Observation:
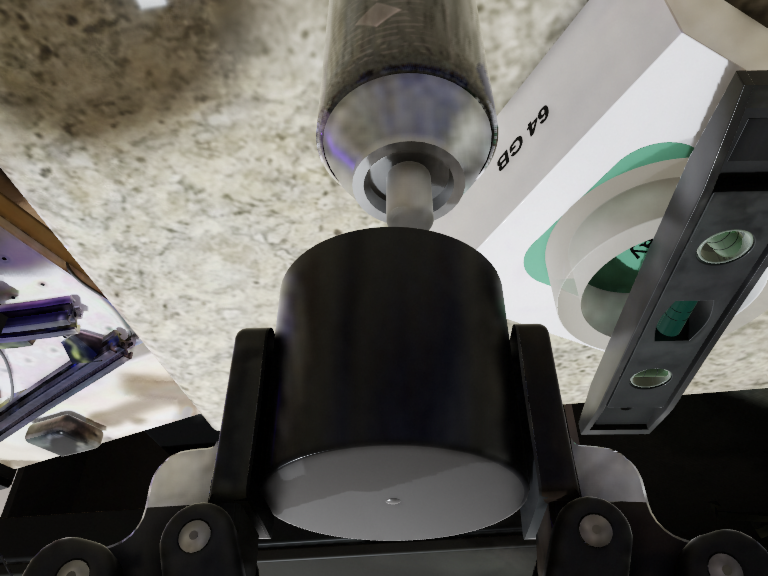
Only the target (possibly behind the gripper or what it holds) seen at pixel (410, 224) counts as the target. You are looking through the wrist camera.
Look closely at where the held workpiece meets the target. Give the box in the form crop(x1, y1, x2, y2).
crop(200, 170, 520, 490)
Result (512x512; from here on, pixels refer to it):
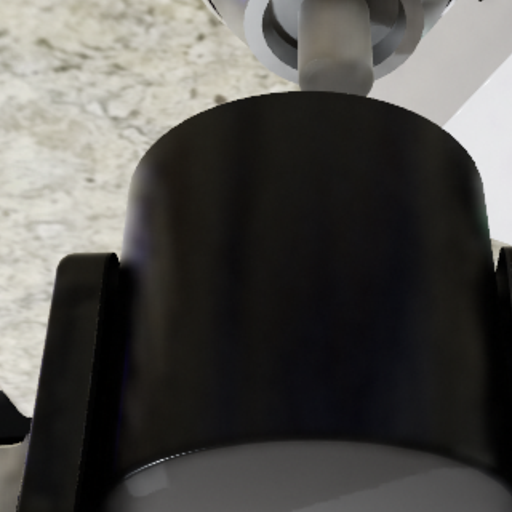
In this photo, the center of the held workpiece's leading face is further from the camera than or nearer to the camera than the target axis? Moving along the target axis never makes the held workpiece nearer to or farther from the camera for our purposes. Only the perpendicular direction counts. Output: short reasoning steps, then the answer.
Leading end at x=306, y=210, target at x=336, y=86
Gap along the axis ≈ 23.0 mm
Pushed straight on, it lands at x=304, y=95
Its miss has a component of 7.7 px further from the camera
Scale that way ≈ 4.4 px/mm
Offset = 7.7 / 4.4 = 1.8 mm
Answer: Further
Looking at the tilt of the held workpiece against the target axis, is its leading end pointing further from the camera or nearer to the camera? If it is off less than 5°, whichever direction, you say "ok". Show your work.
If it were straight, the held workpiece would be seen about 53° from end-on
It's seen about 53° from end-on
Its back end leans 53 - 53 = 0°
Answer: ok
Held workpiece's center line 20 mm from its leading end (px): x=306, y=330
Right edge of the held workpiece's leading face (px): x=483, y=206
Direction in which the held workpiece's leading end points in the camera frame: [0.00, -0.79, 0.61]
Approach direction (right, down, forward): [0.00, -0.78, 0.62]
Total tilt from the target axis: 1°
